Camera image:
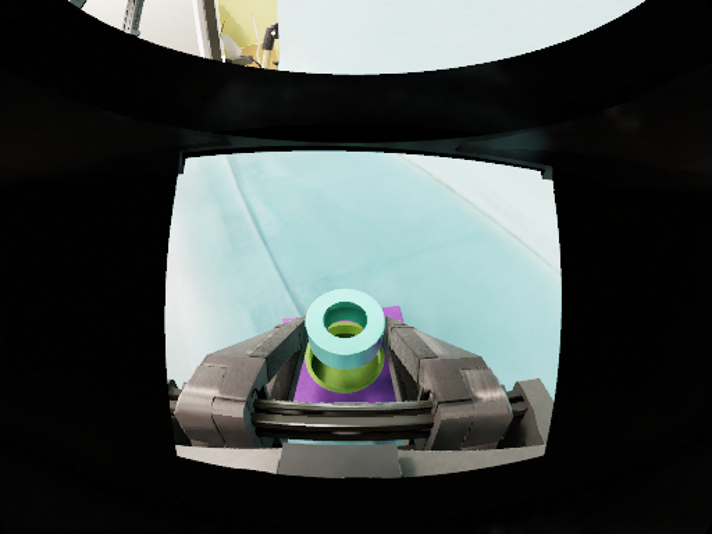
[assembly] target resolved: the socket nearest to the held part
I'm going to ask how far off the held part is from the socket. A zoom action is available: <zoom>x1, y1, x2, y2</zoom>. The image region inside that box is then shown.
<zoom>280, 260, 420, 400</zoom>
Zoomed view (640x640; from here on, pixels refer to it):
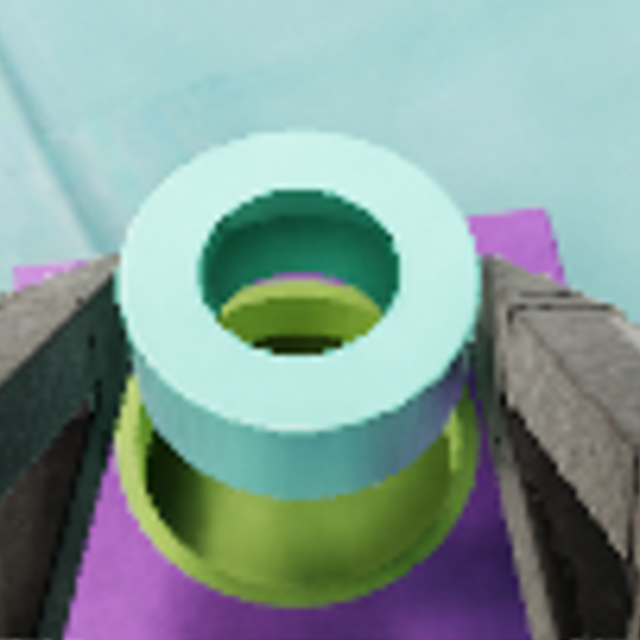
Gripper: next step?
Swing the held part's top 2 degrees toward the viewer, pivoting on its leading end. Shift the held part 1.0 mm to the left and 5.1 mm toward the viewer. Then push it straight in.
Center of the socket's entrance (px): [297, 434]
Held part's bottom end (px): [300, 350]
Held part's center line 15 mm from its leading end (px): [299, 287]
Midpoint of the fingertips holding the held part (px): [302, 288]
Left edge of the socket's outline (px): [135, 440]
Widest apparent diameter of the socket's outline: 324 px
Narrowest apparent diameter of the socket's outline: 290 px
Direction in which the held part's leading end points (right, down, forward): [-0.02, 0.69, 0.72]
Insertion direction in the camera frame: [-0.01, 0.66, 0.75]
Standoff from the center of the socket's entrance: 15.3 mm
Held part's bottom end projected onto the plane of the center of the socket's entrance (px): [302, 401]
